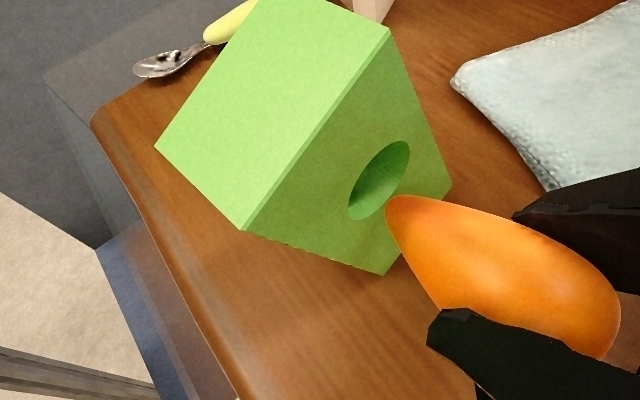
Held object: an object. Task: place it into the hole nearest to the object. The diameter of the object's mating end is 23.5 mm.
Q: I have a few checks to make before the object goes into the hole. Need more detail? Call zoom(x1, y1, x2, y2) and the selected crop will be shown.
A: zoom(270, 20, 630, 380)
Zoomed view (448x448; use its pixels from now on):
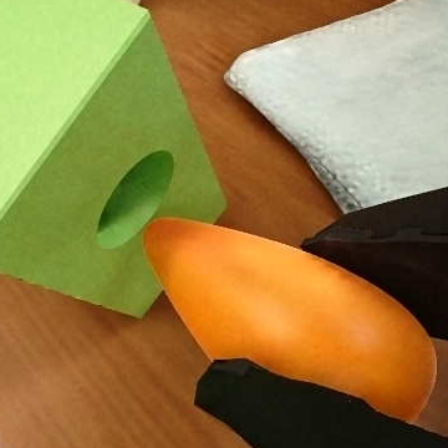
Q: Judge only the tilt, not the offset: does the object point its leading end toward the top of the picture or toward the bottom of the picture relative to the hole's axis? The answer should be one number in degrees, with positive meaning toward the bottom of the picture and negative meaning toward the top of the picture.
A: -1
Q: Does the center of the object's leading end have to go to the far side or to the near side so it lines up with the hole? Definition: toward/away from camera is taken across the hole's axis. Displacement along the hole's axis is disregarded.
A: Near side
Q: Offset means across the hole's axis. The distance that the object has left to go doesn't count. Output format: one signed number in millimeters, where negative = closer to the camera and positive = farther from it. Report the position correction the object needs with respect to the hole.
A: -7
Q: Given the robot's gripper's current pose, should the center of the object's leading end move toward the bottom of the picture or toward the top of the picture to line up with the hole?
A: Up
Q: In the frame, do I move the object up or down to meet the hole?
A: up
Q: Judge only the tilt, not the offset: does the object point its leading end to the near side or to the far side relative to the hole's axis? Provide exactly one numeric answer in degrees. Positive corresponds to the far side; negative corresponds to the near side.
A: -1
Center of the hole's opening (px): [136, 201]
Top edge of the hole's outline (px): [171, 153]
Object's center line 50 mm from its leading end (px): [359, 382]
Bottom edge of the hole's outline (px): [103, 248]
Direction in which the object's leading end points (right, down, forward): [-0.69, -0.56, 0.47]
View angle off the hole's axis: 67 deg
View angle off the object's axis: 70 deg
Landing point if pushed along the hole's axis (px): [137, 220]
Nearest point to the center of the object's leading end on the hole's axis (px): [146, 208]
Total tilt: 1 deg
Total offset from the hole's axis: 7 mm
